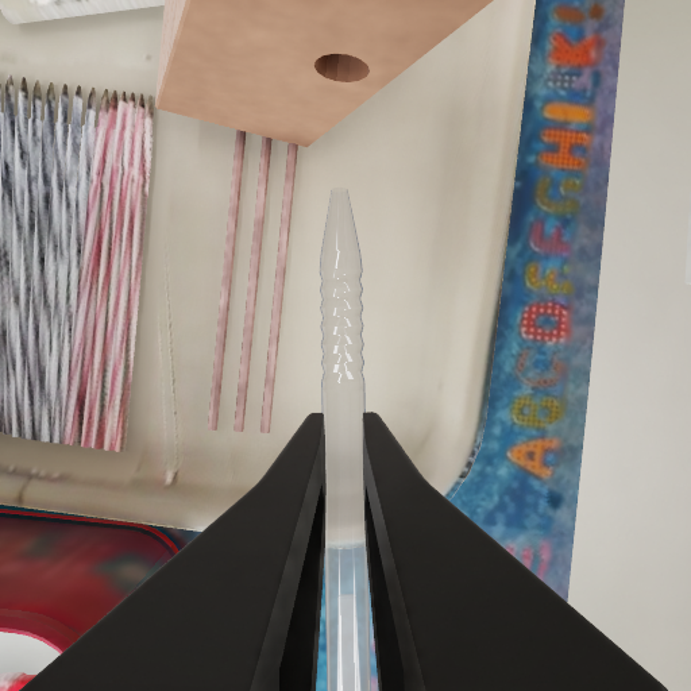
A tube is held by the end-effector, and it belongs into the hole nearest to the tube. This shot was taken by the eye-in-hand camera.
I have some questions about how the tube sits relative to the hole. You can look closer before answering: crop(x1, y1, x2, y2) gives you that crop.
crop(150, 10, 520, 380)
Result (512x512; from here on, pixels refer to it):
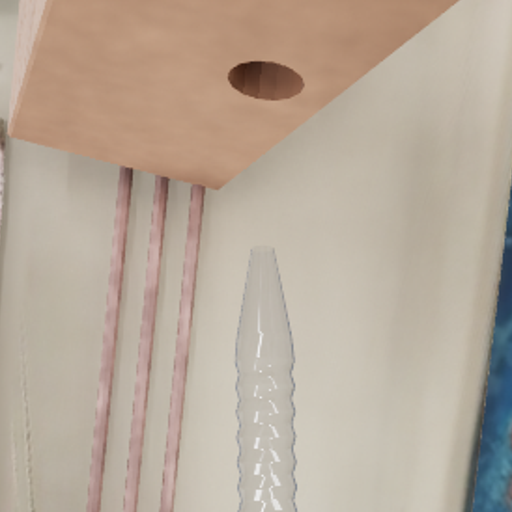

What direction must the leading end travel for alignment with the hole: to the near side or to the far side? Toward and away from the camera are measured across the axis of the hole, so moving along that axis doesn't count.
Near side

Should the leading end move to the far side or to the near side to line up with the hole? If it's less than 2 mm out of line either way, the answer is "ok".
Near side

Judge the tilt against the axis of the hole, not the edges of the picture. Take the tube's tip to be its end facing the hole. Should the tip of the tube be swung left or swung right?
It should be swung right.

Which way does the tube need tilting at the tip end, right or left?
Right

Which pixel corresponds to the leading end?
(262, 248)

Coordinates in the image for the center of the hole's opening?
(265, 81)

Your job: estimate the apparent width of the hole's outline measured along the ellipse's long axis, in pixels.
76 px

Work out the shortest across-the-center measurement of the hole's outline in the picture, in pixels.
38 px

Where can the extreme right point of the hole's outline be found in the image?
(304, 86)

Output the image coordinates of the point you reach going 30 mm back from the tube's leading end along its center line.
(266, 437)

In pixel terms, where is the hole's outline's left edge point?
(227, 77)

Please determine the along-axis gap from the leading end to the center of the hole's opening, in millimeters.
24.4 mm

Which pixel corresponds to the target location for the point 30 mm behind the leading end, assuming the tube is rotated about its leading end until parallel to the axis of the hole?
(244, 436)

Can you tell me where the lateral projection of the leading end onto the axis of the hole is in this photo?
(250, 240)

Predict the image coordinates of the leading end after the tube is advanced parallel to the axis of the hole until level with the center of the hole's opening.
(277, 95)
